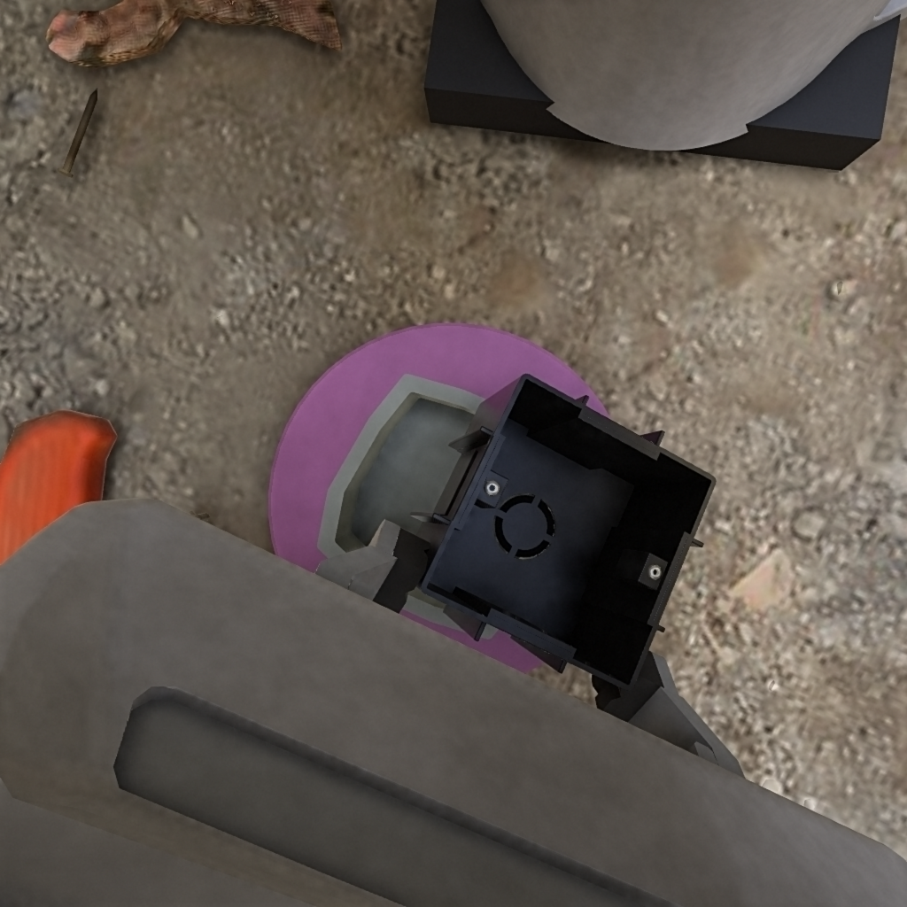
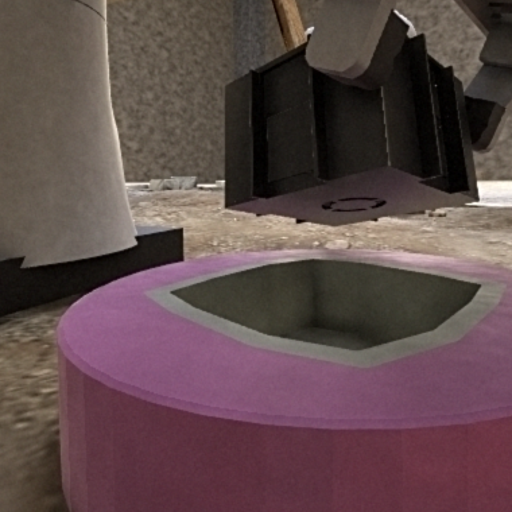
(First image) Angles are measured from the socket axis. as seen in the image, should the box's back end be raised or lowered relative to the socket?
it should be lowered.

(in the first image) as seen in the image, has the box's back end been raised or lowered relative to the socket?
it's been raised.

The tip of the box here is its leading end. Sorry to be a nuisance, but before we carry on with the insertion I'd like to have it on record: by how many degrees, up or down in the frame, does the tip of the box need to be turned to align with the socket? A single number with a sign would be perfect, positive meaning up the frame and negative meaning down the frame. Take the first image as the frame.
+6°

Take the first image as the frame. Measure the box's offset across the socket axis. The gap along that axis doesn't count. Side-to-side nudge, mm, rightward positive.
-27.5 mm

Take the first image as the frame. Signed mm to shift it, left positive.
27.5 mm

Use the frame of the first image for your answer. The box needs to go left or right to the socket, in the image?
Left

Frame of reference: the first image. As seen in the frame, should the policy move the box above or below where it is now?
Above

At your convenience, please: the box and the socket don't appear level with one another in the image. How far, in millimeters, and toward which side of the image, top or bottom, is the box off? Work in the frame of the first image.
Toward the bottom, 4.4 mm

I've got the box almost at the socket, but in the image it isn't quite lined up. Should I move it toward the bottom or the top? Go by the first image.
top

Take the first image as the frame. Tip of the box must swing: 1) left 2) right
2
